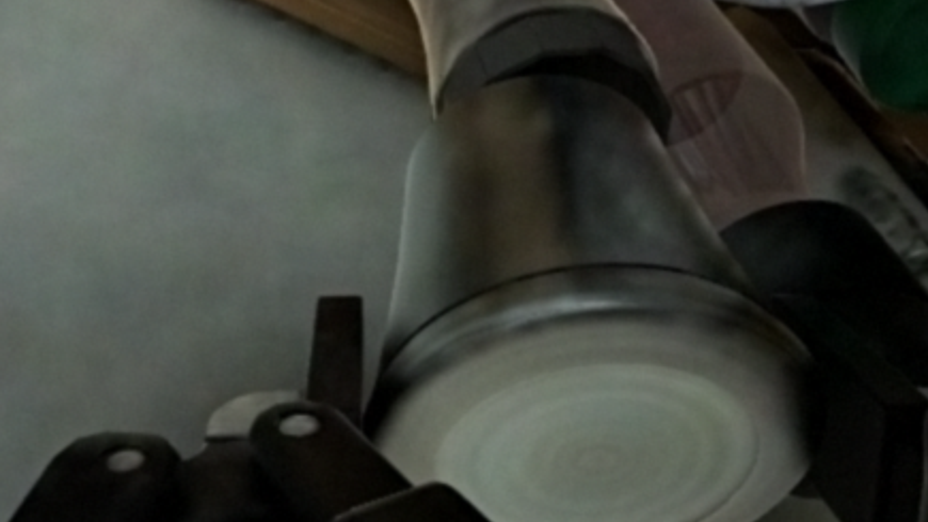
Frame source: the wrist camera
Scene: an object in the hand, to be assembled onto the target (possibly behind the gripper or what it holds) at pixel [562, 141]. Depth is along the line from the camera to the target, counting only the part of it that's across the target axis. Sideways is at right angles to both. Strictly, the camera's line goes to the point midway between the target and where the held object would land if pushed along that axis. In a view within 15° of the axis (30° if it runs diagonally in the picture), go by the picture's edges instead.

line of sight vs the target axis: 41°
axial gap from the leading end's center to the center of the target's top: 8 mm
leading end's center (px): [533, 177]
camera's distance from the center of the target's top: 19.8 cm
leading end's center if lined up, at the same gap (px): [573, 168]
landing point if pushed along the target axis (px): [523, 150]
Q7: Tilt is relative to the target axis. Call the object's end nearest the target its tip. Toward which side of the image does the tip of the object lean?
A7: Right
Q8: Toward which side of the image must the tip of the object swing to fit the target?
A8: Left
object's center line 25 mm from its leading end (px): [554, 275]
